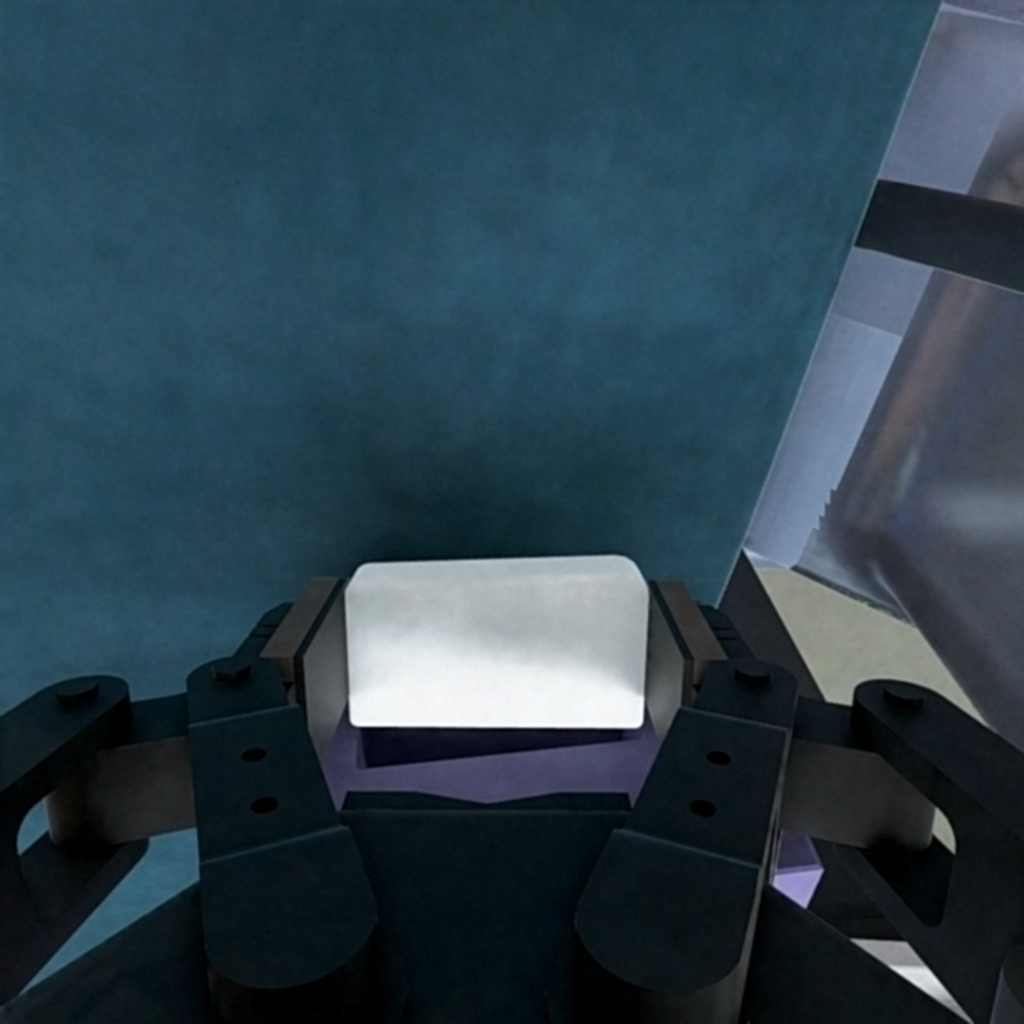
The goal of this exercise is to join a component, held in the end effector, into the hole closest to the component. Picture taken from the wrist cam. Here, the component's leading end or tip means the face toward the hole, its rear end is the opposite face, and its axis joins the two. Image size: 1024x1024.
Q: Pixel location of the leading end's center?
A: (497, 713)
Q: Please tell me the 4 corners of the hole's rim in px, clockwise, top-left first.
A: (357, 716), (628, 689), (643, 739), (355, 770)
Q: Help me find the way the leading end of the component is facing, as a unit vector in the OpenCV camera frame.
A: [-0.01, 0.97, 0.25]
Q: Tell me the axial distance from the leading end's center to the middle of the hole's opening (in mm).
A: 5.3
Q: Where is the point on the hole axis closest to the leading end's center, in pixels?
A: (498, 711)
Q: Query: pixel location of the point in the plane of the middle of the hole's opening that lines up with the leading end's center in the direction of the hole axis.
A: (497, 730)
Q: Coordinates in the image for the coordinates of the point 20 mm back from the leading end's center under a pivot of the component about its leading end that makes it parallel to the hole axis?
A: (496, 643)
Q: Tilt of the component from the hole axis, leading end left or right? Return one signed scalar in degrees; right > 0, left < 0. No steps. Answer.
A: -0.8
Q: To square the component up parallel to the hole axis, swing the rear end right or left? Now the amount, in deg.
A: 0.8 degrees left
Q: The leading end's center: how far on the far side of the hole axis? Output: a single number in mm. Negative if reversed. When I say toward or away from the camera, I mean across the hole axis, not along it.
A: -0.6
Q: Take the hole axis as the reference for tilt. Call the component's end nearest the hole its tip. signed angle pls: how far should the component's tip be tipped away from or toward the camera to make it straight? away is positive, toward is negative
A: +23.5°
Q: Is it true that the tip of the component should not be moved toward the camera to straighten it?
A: Yes
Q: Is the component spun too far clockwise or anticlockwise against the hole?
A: clockwise
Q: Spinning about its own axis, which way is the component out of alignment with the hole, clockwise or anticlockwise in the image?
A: It's out clockwise.
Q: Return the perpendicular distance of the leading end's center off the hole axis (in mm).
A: 0.6
